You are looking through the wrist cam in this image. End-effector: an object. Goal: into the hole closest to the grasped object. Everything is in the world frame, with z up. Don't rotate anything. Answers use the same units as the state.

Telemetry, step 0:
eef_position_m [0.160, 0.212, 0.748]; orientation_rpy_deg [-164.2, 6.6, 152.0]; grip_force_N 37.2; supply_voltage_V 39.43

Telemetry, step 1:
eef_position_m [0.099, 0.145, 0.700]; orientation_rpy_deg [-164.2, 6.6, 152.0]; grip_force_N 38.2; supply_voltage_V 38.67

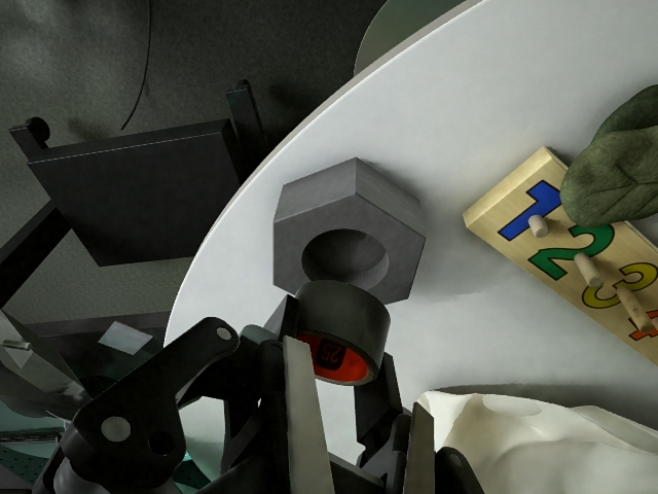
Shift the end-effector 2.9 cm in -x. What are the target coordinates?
[0.070, 0.145, 0.700]
